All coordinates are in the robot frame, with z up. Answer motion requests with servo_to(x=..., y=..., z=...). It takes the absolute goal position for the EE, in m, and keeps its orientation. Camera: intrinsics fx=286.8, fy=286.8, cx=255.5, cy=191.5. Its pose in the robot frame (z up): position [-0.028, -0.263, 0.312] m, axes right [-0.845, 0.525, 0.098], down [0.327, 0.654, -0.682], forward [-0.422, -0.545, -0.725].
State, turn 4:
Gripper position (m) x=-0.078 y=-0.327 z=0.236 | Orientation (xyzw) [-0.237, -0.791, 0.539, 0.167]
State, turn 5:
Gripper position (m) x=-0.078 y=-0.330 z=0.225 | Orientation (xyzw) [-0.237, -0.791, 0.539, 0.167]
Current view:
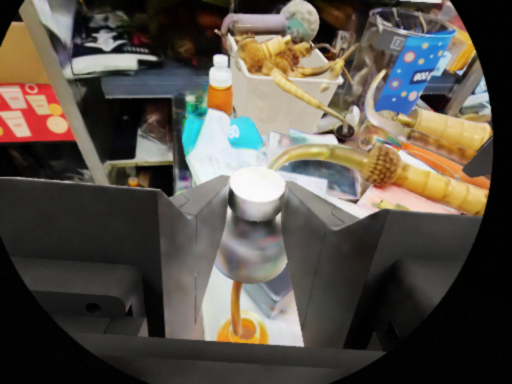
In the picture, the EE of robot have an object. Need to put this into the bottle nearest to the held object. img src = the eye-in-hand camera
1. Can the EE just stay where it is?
servo_to(x=-0.078, y=-0.330, z=0.225)
